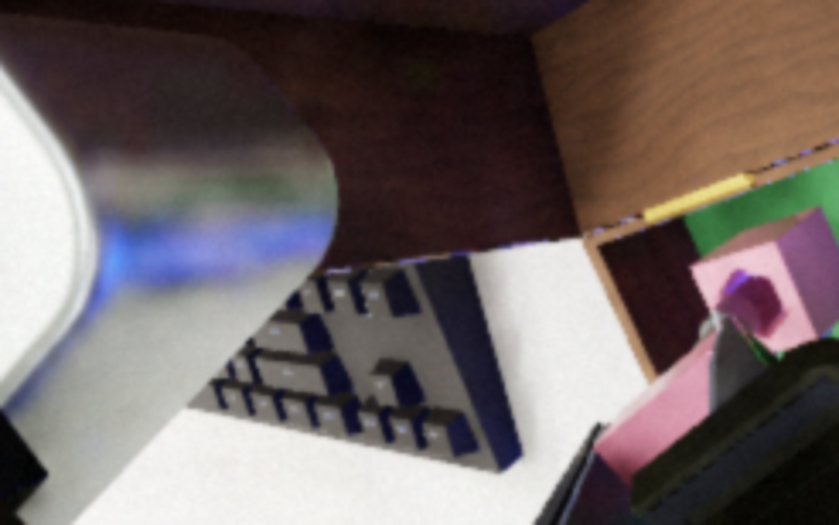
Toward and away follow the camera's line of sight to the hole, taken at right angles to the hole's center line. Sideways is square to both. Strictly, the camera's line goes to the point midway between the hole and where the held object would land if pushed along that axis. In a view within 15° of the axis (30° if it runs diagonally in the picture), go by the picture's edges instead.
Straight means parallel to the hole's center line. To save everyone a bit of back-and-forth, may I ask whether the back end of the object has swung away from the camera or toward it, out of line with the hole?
Toward

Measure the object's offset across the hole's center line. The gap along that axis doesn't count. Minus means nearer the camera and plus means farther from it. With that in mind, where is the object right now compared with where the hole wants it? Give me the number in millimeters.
+4 mm
